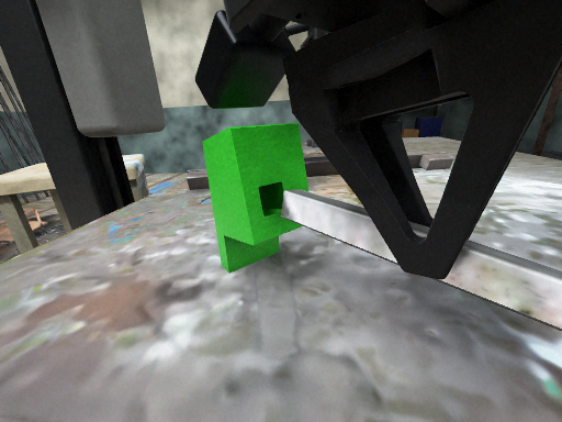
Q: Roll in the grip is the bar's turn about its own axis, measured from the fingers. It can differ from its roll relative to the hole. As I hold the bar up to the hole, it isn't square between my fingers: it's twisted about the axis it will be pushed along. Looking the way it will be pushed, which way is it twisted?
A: Clockwise

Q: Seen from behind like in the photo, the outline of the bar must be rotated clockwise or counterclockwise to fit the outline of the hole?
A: counterclockwise

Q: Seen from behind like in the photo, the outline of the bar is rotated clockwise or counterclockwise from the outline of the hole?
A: clockwise

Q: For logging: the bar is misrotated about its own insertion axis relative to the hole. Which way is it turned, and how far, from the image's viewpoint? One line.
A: clockwise 10.7 degrees

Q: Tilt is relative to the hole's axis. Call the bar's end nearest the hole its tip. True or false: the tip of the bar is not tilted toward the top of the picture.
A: False

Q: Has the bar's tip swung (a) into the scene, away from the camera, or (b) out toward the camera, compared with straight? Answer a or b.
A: b

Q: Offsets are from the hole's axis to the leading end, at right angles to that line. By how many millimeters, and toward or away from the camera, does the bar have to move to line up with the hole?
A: 6.1 mm toward the camera.

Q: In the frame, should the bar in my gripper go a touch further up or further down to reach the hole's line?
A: up

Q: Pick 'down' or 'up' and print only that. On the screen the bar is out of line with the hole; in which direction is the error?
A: down
